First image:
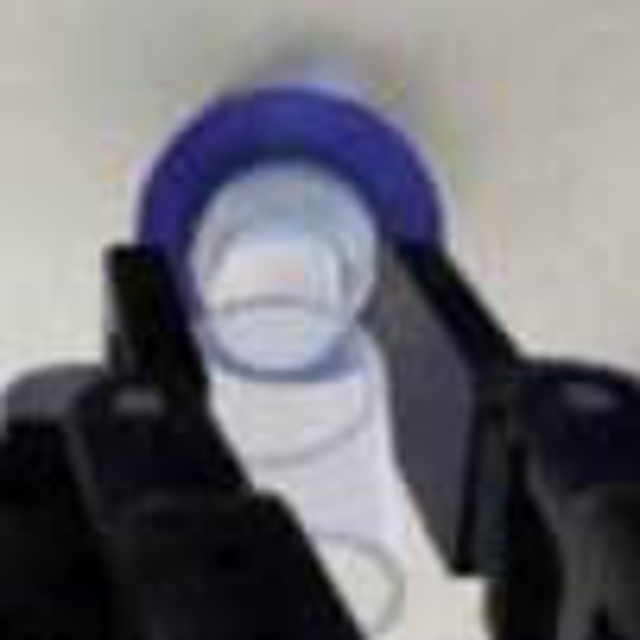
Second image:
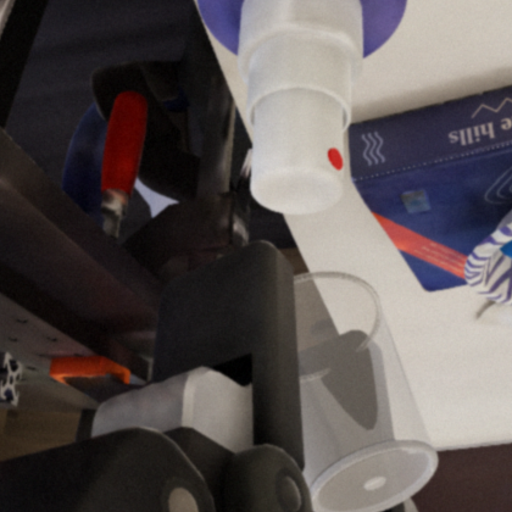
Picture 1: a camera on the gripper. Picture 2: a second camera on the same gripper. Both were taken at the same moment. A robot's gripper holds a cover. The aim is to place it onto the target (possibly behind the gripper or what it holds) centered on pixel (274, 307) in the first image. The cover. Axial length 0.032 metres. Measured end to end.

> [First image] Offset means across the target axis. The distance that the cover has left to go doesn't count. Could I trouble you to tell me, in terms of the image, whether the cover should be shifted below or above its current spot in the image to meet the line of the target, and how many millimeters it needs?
Above, 2.7 mm

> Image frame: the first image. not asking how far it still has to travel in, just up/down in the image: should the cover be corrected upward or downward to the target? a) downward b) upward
b

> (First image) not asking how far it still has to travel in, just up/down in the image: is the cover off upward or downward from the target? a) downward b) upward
a

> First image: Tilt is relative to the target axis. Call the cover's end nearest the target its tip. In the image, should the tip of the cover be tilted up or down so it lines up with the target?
down

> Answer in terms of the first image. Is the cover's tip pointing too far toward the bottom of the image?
No

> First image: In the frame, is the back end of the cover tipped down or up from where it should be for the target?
down

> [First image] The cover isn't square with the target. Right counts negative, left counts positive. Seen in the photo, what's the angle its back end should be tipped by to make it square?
10°

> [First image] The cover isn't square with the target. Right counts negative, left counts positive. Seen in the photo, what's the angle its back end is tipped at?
-10°

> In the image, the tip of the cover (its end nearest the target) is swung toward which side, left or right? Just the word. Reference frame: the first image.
left
